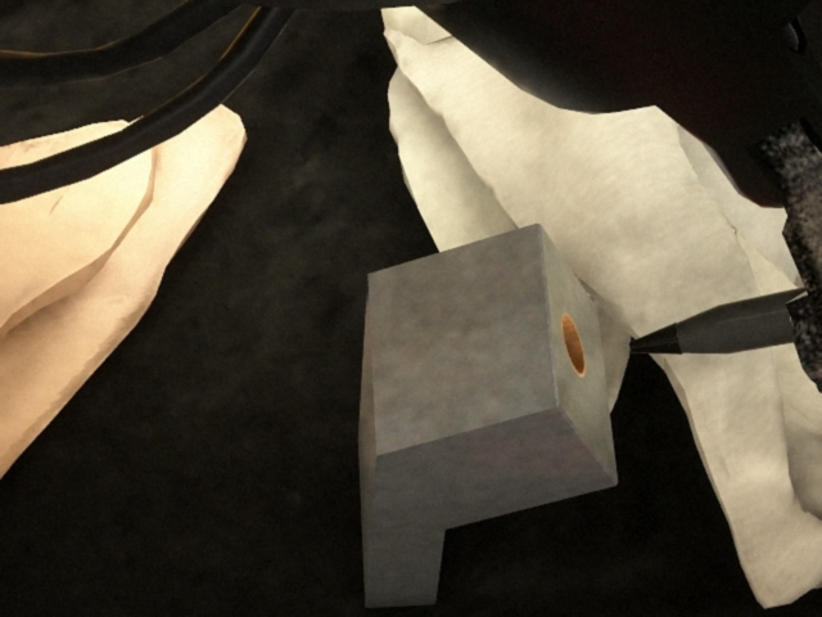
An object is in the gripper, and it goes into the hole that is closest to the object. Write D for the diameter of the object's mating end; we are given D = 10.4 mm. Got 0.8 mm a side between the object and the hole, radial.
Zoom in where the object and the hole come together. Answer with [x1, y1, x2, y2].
[460, 210, 790, 540]
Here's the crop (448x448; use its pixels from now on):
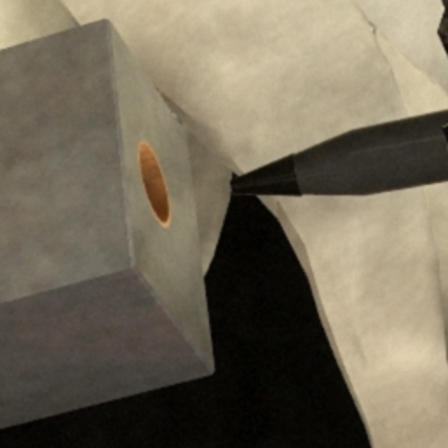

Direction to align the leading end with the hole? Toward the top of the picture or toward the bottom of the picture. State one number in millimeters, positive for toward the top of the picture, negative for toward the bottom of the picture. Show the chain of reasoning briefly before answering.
Leading end at (231, 187), hole at (154, 183)
Gap along the axis ≈ 9.7 mm
Pushed straight in, it lands at (169, 204)
Its miss has a component of 24.2 px toward the bottom of the picture
Scale that way ≈ 6.75 px/mm
Offset = 24.2 / 6.75 = 3.6 mm
Answer: 3.6

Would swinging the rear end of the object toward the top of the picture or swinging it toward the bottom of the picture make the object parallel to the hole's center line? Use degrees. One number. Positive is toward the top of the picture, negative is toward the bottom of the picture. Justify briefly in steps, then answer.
Leading end at (231, 187)
30 mm back along its center line: (432, 148)
If it were straight, that would be at (426, 133)
The difference has a component of 16.3 px toward the bottom of the picture
At about 6.88 px/mm, that's 16.3 / 6.88 = 2.4 mm
Its rear end leans asin(2.4 / 30) = 5° that way, so its leading end points toward the top of the picture
Answer: 5

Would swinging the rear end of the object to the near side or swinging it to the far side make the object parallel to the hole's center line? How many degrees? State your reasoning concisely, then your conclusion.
If it were straight, the object would be seen about 77° from end-on
It's seen about 84° from end-on
Its rear end leans 84 - 77 = 7° to the far side, so its leading end points to the near side
Answer: near side, 7 degrees

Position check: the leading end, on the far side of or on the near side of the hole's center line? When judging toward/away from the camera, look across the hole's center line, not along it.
far side

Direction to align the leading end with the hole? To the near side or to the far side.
near side

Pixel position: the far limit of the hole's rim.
(163, 181)

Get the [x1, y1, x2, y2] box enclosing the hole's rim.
[139, 144, 168, 222]

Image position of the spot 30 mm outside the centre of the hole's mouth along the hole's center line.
(349, 129)

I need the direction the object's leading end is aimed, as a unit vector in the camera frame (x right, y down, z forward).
[-0.96, 0.19, 0.20]

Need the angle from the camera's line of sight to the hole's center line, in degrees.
76 degrees

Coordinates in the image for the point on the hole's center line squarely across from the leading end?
(216, 166)
